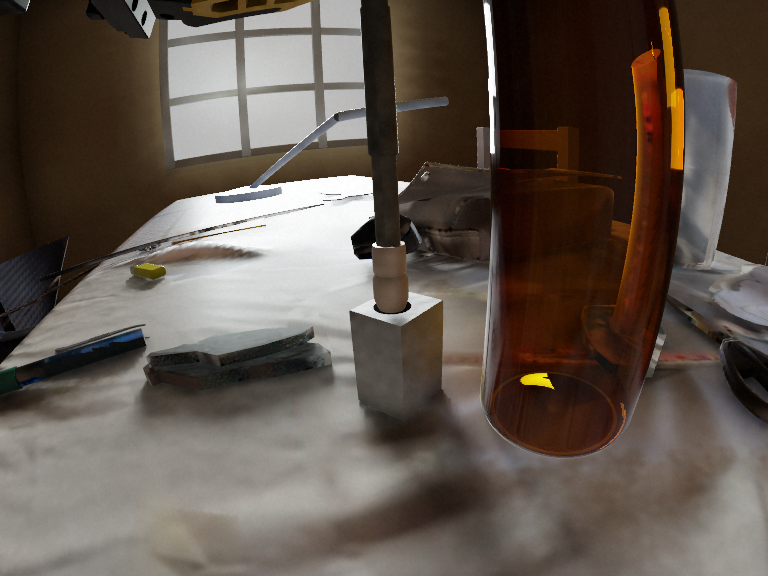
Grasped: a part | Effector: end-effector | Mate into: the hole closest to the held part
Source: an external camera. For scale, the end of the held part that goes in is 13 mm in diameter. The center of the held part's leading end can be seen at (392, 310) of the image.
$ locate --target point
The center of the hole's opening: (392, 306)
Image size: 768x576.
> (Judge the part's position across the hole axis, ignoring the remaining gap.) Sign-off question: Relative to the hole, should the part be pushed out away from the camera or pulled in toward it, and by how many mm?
Out away from the camera, 7 mm
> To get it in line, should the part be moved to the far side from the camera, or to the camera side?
To the far side from the camera, 7 mm.
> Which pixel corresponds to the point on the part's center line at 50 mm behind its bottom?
(384, 175)
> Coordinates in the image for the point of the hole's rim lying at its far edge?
(391, 298)
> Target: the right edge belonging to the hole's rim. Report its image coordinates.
(411, 305)
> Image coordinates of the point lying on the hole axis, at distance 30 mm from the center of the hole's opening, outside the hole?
(388, 232)
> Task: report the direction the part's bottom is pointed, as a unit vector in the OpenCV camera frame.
[0.06, 0.93, 0.35]
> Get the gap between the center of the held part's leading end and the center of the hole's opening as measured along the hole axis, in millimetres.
2 mm
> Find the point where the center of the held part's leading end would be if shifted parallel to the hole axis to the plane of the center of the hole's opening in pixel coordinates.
(392, 314)
